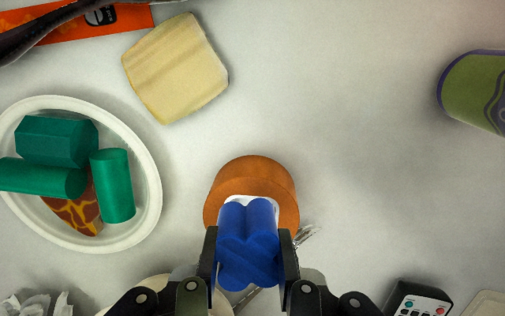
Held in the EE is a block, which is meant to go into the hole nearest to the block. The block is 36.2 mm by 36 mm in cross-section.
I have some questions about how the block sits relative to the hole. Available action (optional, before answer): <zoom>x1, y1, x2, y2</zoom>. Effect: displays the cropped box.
<zoom>150, 110, 350, 310</zoom>
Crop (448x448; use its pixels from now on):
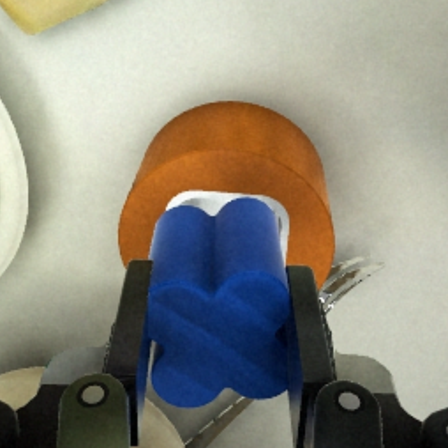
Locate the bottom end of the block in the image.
(219, 255)
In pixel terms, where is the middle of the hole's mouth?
(225, 246)
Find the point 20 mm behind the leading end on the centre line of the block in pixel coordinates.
(219, 295)
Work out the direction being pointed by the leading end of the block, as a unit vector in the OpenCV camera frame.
[-0.01, -0.30, 0.95]
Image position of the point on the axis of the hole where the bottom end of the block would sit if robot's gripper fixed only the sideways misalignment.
(219, 299)
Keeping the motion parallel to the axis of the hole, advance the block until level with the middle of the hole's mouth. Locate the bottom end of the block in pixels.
(225, 206)
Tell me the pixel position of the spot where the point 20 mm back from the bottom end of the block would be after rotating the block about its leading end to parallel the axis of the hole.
(214, 300)
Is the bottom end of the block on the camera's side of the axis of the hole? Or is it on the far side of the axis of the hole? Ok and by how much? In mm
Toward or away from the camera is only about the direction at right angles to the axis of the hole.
16 mm to the camera's side
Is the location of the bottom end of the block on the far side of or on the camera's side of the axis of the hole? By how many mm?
16 mm to the camera's side
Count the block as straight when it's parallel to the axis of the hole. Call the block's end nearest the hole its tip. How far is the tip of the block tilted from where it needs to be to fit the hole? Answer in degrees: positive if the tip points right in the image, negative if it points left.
-3.5°
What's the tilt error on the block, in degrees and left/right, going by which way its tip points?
3.5° left
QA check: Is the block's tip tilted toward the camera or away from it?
The tip is tilted 5.5° away from the camera.
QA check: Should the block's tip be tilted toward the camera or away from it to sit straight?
The tip should be tilted 5.5° toward the camera.
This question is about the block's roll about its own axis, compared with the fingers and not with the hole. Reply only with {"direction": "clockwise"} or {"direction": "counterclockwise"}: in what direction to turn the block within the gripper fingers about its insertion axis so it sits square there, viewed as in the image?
{"direction": "clockwise"}
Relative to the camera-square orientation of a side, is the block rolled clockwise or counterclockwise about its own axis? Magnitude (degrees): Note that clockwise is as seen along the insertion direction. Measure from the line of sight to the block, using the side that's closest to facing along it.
8.6 deg counterclockwise
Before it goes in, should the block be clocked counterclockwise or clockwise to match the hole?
clockwise
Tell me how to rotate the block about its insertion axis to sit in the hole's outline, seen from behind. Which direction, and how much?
Clockwise, 10.8 degrees
